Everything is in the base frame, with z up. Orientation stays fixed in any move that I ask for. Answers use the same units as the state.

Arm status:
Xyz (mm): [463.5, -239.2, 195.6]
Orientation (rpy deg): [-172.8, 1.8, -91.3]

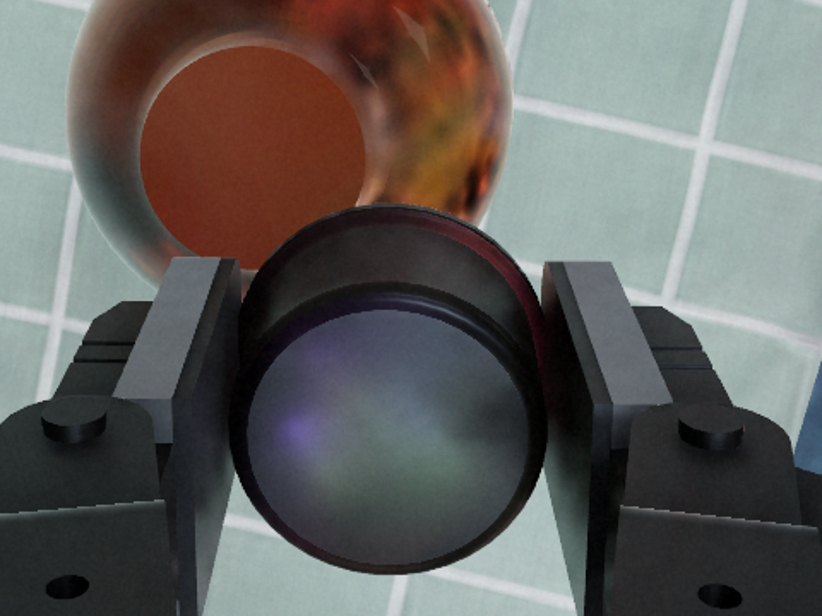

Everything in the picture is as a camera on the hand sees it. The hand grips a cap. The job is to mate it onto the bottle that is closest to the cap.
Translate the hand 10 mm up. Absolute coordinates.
[463.5, -239.2, 205.6]
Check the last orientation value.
[-172.8, 1.8, -91.3]
